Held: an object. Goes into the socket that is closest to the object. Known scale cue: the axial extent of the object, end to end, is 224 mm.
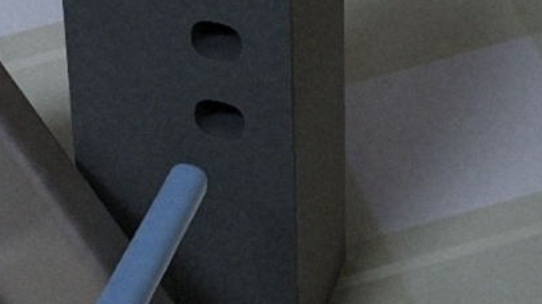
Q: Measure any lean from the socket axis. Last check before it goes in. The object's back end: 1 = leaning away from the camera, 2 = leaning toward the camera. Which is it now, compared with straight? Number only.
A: 2
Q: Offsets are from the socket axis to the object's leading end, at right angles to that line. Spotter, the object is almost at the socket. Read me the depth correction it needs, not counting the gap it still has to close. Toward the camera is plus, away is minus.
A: -1.5 mm
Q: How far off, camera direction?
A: 1.5 mm too close to the camera.
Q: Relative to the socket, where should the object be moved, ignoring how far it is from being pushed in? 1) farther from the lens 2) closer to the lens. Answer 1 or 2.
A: 1
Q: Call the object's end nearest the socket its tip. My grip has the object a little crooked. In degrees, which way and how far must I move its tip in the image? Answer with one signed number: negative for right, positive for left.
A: 4°
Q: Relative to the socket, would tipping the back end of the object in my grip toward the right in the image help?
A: Yes
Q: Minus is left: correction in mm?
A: -3.9 mm
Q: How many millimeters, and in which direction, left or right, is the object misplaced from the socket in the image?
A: 3.9 mm, right
